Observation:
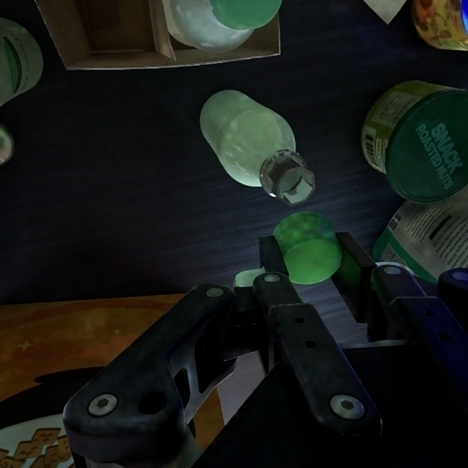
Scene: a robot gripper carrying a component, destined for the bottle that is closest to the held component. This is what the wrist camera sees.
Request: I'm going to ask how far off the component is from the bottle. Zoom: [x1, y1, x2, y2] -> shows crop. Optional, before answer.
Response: [210, 140, 370, 300]
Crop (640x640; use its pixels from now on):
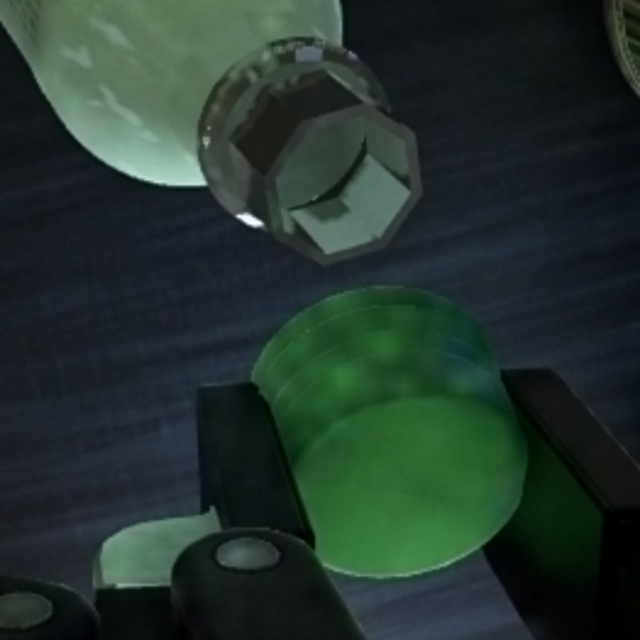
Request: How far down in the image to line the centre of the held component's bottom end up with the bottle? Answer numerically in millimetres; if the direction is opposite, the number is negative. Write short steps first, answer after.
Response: Leading end at (366, 376), bottle at (343, 186)
Gap along the axis ≈ 29.3 mm
Pushed straight on, it lands at (279, 268)
Its miss has a component of 77.9 px down in the image
Scale that way ≈ 7.7 px/mm
Offset = 77.9 / 7.7 = 10.1 mm
So: -10.1
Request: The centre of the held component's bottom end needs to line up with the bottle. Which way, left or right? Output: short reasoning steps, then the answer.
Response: Leading end at (366, 376), bottle at (343, 186)
Gap along the axis ≈ 29.3 mm
Pushed straight on, it lands at (279, 268)
Its miss has a component of 59.5 px left
Scale that way ≈ 7.87 px/mm
Offset = 59.5 / 7.87 = 7.6 mm
So: right
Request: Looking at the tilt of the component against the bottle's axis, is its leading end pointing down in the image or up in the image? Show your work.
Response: Leading end at (366, 376)
10 mm back along its center line: (386, 437)
If it were straight, that would be at (402, 421)
The difference has a component of 16.6 px down in the image
At about 8.68 px/mm, that's 16.6 / 8.68 = 1.9 mm
Its tail end leans asin(1.9 / 10) = 11° that way, so its leading end points up in the image
So: up
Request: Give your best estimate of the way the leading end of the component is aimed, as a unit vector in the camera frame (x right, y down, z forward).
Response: [-0.07, -0.62, 0.78]
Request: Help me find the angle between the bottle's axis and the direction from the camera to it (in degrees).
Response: 30 deg
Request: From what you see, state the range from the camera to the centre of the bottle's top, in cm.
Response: 19.5 cm
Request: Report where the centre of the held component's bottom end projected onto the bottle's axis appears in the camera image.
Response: (442, 283)
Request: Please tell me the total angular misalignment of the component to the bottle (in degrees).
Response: 14 deg
